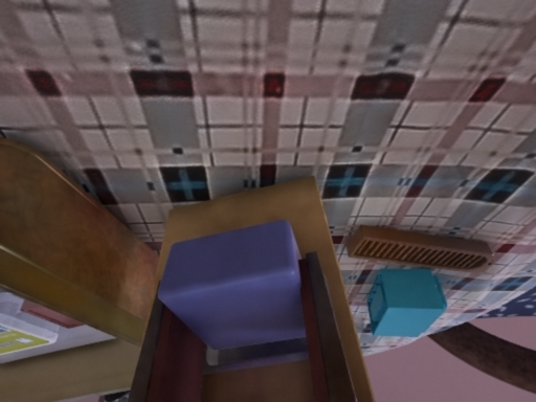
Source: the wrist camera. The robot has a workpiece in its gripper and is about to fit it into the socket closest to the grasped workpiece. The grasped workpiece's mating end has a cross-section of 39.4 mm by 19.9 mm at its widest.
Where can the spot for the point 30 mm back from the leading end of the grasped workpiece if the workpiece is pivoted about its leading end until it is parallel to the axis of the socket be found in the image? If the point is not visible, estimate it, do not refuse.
(236, 283)

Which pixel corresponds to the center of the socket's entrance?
(263, 320)

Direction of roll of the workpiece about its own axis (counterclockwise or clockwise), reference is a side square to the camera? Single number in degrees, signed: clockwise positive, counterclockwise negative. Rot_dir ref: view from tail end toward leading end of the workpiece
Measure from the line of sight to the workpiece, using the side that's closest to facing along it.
28.5

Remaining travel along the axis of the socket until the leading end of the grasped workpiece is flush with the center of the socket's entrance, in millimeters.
2.3 mm

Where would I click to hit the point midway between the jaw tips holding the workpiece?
(246, 286)

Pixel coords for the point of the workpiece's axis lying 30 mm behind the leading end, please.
(235, 273)

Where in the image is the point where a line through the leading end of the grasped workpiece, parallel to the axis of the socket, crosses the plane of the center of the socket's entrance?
(264, 319)

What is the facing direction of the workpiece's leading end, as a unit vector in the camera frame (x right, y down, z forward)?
[0.26, 0.71, 0.65]

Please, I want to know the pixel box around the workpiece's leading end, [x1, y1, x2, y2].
[211, 285, 318, 352]

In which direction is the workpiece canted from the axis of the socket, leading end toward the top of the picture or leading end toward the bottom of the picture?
Down

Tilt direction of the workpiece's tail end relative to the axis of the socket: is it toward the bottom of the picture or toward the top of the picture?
Up

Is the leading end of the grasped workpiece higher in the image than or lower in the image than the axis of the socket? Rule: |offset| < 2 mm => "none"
none

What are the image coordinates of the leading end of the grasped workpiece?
(262, 317)
